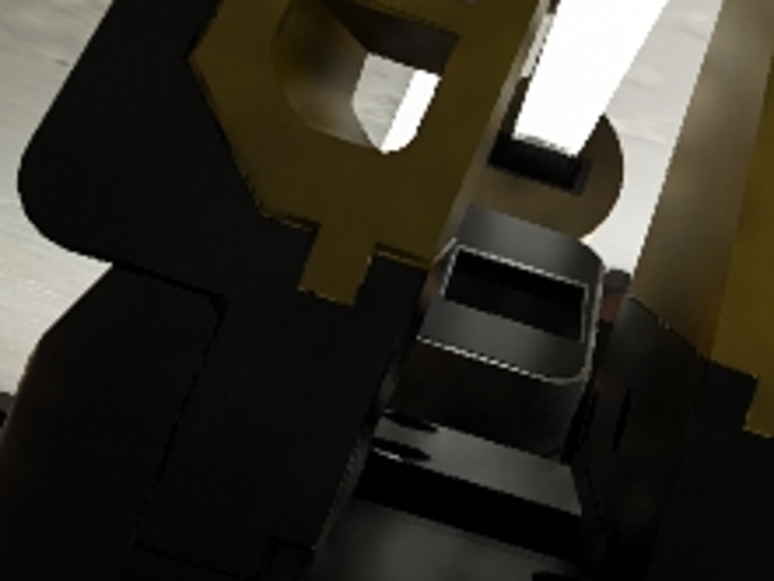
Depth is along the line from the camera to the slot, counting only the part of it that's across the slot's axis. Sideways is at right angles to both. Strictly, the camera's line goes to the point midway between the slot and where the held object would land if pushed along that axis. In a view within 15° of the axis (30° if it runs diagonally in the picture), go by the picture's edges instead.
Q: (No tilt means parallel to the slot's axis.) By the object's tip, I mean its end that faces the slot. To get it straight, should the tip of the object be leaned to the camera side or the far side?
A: Lean it 6° to the camera side.
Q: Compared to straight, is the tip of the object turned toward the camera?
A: No
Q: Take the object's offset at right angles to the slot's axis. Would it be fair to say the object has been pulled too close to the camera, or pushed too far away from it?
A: pushed
